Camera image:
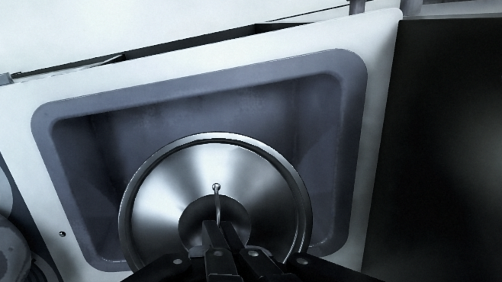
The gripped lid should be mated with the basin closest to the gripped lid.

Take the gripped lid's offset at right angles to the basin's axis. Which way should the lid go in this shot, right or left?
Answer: It should go left.
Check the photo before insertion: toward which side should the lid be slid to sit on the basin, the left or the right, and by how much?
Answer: The left, 10.2 mm
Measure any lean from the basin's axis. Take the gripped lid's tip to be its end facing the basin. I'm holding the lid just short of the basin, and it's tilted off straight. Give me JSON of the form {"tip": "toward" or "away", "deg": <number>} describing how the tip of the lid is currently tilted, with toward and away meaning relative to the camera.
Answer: {"tip": "away", "deg": 15}
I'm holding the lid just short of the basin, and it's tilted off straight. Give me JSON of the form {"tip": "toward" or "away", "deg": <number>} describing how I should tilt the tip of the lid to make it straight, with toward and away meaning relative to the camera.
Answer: {"tip": "toward", "deg": 15}
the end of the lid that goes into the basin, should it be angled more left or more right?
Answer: right
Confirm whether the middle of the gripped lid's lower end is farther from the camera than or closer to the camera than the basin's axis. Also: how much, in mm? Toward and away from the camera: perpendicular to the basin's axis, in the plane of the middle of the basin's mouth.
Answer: 10.6 mm closer
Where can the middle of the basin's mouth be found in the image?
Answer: (195,187)
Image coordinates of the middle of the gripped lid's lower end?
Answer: (212,222)
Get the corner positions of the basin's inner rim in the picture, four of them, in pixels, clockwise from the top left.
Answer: (43,122), (344,69), (330,245), (99,263)
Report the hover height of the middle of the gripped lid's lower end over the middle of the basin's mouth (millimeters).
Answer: 62.4
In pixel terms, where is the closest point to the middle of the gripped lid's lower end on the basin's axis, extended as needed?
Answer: (197,236)
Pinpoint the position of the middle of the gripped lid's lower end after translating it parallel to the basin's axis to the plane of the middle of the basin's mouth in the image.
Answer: (206,176)
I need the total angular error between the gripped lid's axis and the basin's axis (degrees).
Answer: 16
